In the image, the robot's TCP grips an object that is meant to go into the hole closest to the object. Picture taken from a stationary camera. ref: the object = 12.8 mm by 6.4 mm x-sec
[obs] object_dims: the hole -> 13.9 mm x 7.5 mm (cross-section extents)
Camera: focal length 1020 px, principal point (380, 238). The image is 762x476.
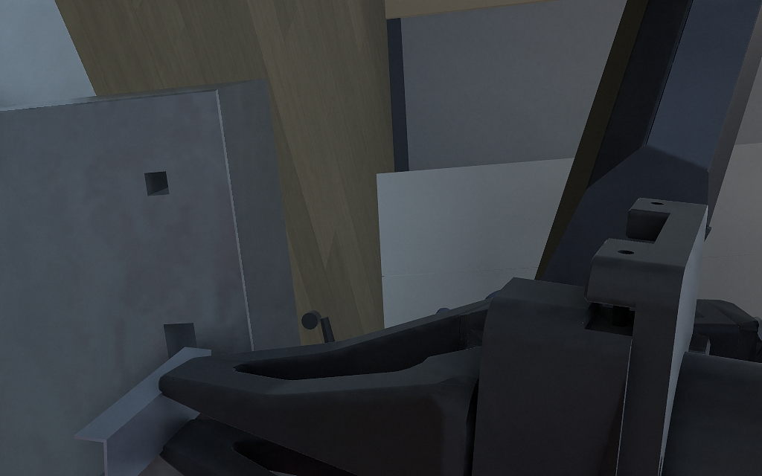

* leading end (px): (198, 374)
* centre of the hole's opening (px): (182, 351)
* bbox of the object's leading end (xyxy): [184, 346, 211, 402]
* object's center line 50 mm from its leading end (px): (94, 467)
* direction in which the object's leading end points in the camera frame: [0.21, -0.22, 0.95]
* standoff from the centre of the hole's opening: 4 mm
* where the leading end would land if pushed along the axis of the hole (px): (204, 368)

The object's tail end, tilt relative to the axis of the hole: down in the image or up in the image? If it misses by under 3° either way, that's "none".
none

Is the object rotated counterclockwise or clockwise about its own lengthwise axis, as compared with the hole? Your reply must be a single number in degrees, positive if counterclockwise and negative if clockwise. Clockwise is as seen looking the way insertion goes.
-8.2

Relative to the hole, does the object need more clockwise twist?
No.

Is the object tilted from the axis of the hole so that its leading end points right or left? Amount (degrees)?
right, 1.3°

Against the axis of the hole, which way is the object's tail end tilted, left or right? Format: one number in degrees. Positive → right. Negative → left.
-1.3

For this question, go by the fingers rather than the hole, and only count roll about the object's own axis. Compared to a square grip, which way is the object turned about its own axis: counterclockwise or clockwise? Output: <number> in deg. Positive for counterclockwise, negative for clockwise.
1.1

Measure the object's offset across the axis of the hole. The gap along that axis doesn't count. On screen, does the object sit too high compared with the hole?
No

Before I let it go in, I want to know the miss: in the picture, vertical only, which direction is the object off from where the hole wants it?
Down
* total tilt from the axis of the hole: 1.3°
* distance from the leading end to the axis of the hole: 6 mm
